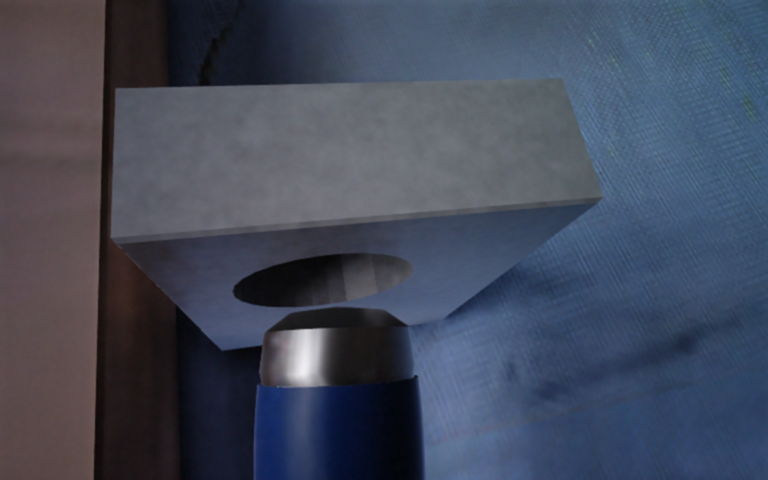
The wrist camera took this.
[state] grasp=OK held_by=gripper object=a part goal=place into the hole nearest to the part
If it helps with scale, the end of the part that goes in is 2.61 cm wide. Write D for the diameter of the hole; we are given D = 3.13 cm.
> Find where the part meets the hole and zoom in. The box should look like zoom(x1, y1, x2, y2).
zoom(130, 130, 480, 480)
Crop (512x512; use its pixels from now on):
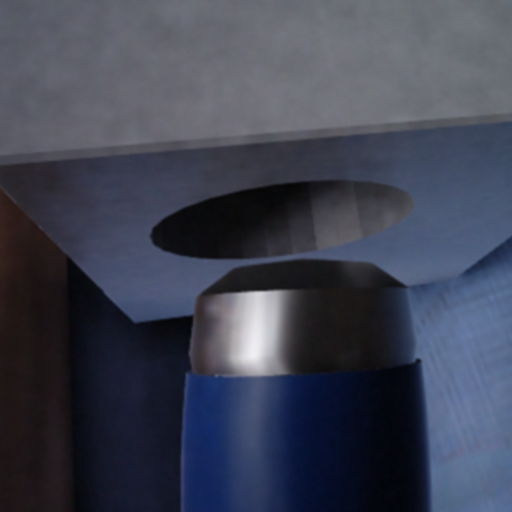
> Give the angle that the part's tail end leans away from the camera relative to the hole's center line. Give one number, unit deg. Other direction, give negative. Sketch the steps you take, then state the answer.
If it were straight, the part would be seen about 77° from end-on
It's seen about 86° from end-on
Its tail end leans 86 - 77 = 9° away from the camera, so its leading end points towards the camera
=> 9
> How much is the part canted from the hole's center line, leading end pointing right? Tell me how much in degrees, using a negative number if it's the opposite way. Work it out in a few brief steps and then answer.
Leading end at x=303, y=258
20 mm back along its center line: x=307, y=440
If it were straight, that would be at x=327, y=440
The difference has a component of 20.0 px left
At about 9.27 px/mm, that's 20.0 / 9.27 = 2.2 mm
Its tail end leans asin(2.2 / 20) = 6° that way, so its leading end points right
=> 6
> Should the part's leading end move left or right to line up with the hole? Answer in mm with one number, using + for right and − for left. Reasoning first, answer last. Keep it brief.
Leading end at x=303, y=258, hole at x=286, y=225
Gap along the axis ≈ 4.6 mm
Pushed straight in, it lands at x=298, y=220
Its miss has a component of 13.1 px right
Scale that way ≈ 8.41 px/mm
Offset = 13.1 / 8.41 = 1.6 mm
=> -1.6
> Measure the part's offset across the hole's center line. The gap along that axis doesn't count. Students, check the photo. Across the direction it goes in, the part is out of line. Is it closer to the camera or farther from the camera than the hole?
Closer
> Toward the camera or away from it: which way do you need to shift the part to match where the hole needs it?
Away
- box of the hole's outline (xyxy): [149, 180, 413, 259]
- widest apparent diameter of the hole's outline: 266 px
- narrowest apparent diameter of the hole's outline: 71 px
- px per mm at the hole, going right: 8.4
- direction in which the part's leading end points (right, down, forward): [-0.04, -0.98, 0.21]
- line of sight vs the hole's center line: 75 degrees
